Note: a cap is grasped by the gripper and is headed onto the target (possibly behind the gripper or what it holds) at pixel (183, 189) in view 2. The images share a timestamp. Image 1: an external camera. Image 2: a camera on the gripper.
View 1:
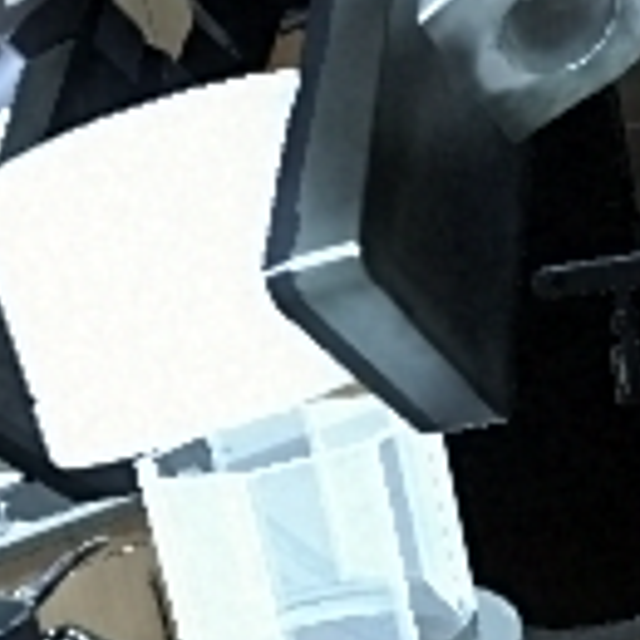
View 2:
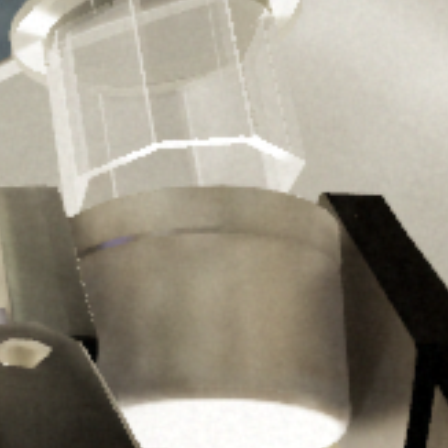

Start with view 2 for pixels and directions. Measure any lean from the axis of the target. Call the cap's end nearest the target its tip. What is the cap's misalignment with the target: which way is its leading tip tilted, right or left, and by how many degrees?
Right, 6 degrees
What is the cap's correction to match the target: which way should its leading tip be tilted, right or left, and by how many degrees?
Left, 6 degrees
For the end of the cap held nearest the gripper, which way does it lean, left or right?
left
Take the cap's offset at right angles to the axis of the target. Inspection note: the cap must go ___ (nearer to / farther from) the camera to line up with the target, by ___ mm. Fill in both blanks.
Nearer to, 4.7 mm
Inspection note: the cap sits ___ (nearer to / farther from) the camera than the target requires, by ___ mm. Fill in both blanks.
Farther from, 4.7 mm
